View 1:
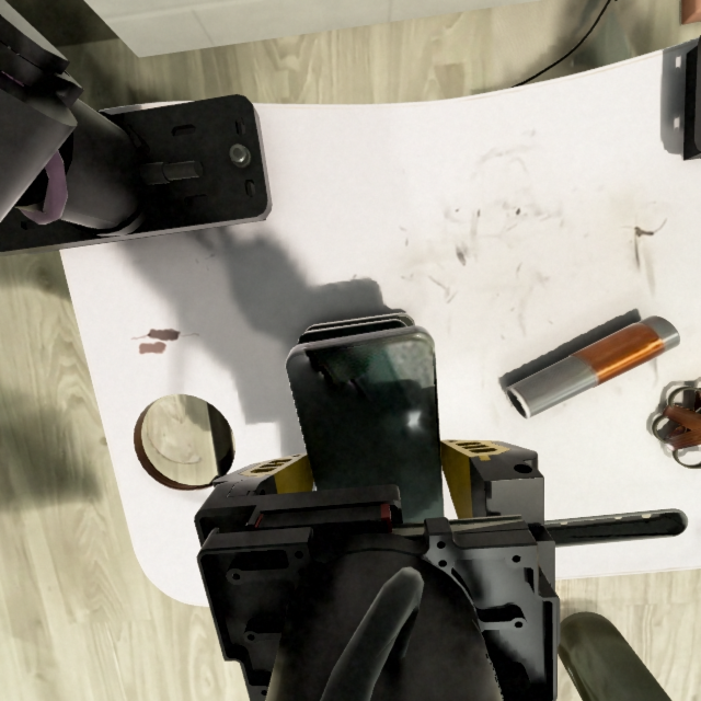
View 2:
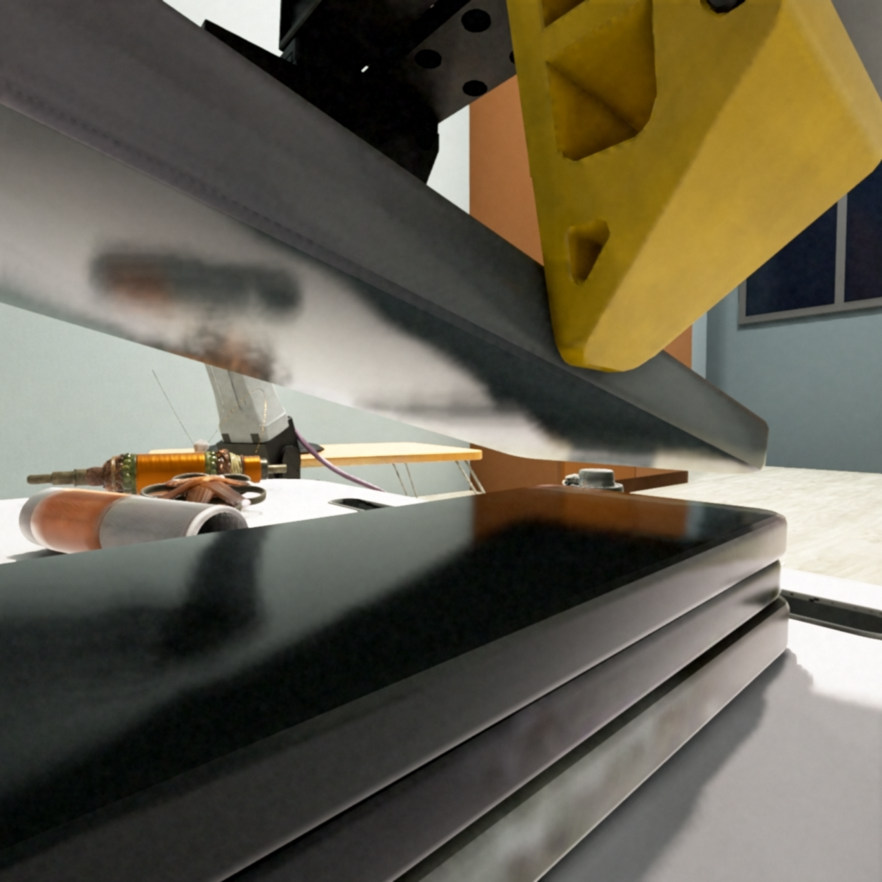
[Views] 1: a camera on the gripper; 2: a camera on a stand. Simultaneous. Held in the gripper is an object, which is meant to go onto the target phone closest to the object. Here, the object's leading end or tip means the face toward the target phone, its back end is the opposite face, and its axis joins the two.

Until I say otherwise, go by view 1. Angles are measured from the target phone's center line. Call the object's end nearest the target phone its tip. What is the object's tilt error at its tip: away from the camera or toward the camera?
The tip is off by 14.0° toward the camera.

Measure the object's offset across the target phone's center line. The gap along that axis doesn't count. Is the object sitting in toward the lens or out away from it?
in

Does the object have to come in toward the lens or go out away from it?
out

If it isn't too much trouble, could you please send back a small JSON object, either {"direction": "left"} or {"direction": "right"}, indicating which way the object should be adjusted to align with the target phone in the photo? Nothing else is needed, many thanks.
{"direction": "left"}
